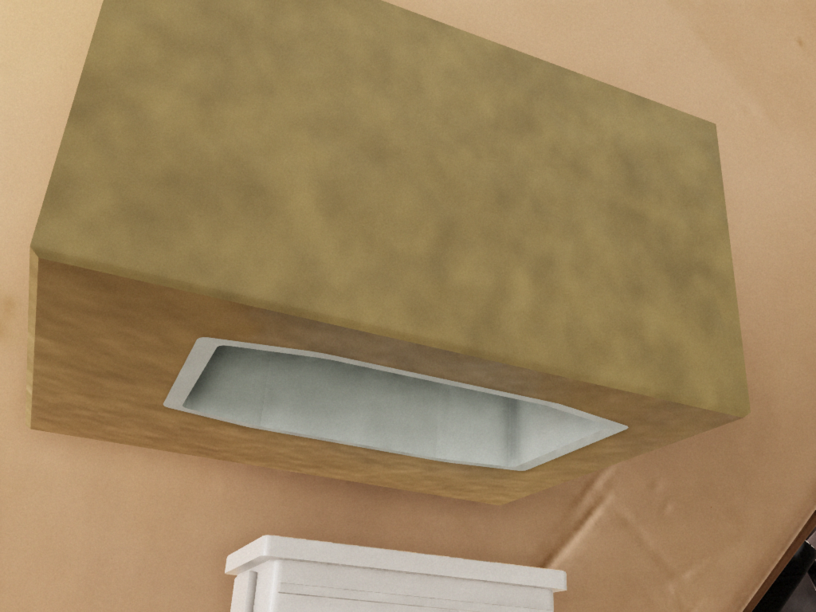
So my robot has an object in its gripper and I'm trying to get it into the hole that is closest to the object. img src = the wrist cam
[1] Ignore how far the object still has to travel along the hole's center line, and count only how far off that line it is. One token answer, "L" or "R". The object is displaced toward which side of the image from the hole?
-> R
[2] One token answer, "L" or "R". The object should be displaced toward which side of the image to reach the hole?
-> L
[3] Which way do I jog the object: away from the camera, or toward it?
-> toward
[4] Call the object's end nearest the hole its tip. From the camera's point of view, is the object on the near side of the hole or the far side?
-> The far side.
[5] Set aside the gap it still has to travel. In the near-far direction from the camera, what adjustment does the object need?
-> Move it nearer the camera.
